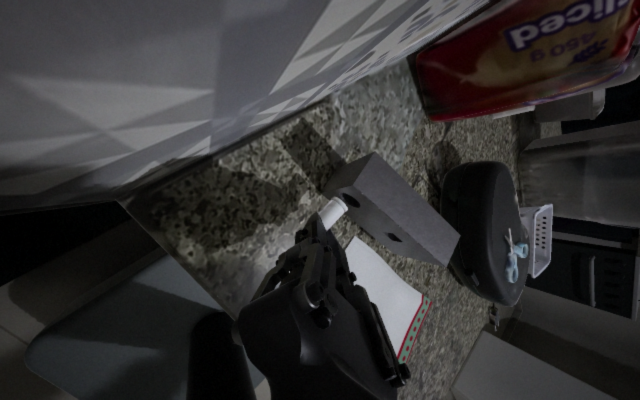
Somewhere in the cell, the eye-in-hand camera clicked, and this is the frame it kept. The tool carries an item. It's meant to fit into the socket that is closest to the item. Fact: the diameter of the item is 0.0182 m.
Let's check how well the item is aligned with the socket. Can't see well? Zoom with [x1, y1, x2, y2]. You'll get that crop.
[290, 150, 390, 250]
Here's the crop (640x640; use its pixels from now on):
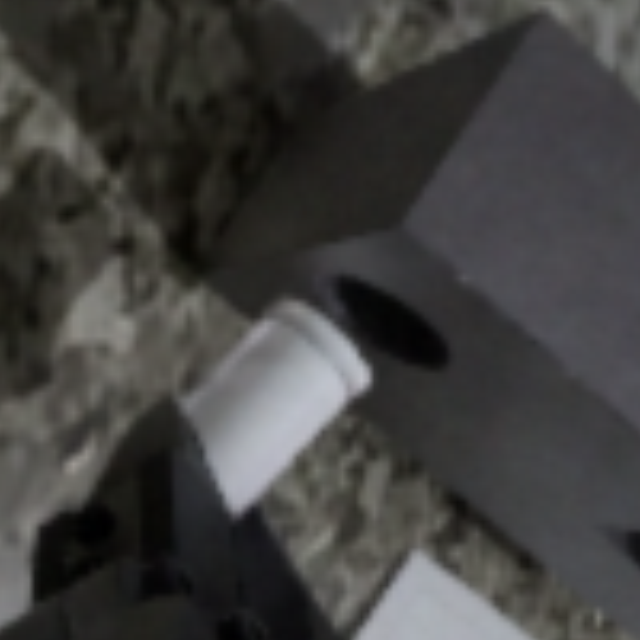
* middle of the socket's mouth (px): (381, 322)
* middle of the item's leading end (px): (324, 339)
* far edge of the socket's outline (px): (367, 342)
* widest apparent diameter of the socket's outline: 157 px
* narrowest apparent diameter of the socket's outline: 53 px
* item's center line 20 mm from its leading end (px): (231, 435)
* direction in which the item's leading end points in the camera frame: [0.69, -0.70, 0.20]
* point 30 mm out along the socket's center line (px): (271, 489)
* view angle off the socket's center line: 70°
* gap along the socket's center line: 0.66 cm
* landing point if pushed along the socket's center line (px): (348, 303)
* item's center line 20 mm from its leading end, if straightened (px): (250, 449)
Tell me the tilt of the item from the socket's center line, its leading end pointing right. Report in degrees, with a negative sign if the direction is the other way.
10
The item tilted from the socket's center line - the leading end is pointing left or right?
right
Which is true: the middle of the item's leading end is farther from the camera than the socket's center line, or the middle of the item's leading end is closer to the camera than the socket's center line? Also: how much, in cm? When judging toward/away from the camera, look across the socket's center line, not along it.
Can't tell exactly from this view: probably between 0.90 cm closer and 0.40 cm farther. A closer look or another angle would help.
